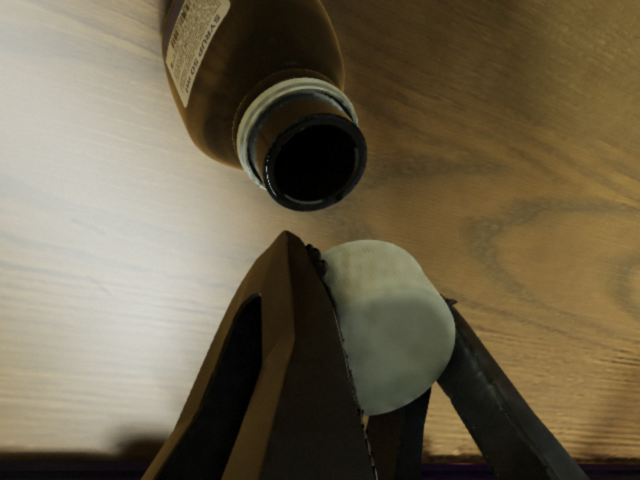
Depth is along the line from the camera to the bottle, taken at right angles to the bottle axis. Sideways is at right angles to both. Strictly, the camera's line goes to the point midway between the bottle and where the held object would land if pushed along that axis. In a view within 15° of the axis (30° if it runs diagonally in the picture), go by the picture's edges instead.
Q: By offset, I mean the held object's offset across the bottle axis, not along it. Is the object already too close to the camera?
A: No

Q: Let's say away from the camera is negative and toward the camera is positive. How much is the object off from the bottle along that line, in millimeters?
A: -12 mm

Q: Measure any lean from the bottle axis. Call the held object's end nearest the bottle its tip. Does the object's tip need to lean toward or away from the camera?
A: It needs to lean toward the camera.

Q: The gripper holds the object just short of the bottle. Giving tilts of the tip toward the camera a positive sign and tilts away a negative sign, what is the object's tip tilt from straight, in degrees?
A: -8°

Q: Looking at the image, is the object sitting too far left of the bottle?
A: Yes

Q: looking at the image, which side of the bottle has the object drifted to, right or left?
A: left

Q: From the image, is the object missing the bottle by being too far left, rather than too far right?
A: Yes
